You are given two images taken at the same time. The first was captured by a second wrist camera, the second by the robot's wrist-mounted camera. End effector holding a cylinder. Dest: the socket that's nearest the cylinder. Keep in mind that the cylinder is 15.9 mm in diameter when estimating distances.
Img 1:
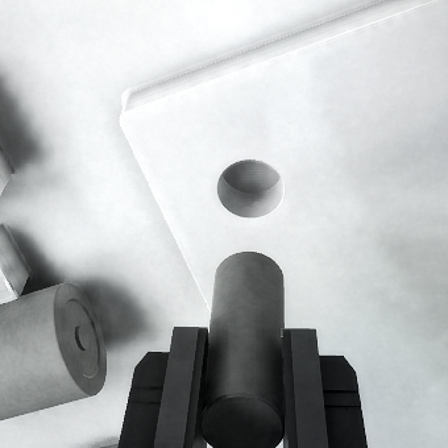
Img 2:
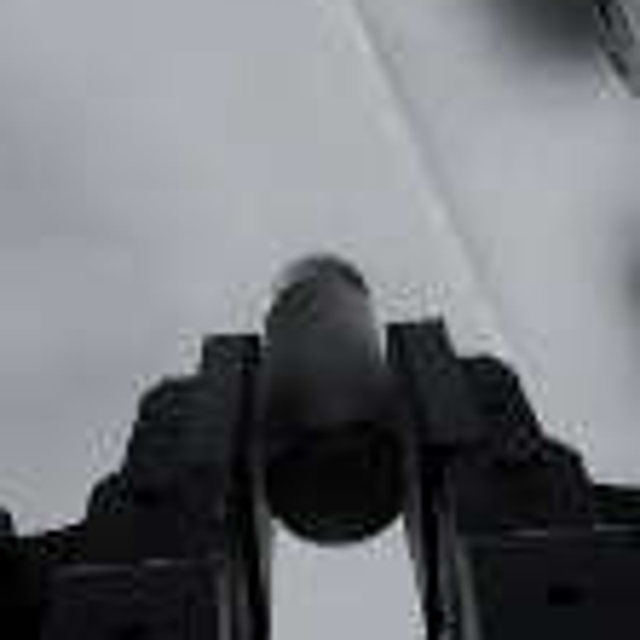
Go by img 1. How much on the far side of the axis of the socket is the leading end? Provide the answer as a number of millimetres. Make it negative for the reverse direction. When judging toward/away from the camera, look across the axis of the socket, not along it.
+7.3
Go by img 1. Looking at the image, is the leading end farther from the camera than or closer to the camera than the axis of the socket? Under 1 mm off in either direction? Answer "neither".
farther
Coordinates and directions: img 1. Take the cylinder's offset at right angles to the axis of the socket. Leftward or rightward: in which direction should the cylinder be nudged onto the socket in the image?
Leftward
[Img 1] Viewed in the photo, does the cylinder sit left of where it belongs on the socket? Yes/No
No
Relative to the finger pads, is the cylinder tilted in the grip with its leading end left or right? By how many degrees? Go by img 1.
1° right
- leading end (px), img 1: x=249, y=279
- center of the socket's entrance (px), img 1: x=250, y=189
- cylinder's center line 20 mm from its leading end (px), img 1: x=246, y=332
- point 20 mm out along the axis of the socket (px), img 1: x=248, y=229
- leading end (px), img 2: x=320, y=328
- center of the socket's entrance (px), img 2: x=318, y=304
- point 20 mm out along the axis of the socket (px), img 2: x=323, y=348
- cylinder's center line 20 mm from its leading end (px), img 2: x=326, y=382
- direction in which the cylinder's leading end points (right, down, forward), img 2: [-0.04, -0.28, 0.96]
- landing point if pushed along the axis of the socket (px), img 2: x=313, y=262
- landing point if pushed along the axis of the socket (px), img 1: x=252, y=214
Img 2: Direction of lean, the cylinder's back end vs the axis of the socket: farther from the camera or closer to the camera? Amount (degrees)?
1° closer
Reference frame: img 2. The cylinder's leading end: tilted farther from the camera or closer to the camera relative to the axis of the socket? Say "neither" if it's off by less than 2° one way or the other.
neither
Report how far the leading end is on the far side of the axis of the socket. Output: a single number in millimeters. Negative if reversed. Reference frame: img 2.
-7.4
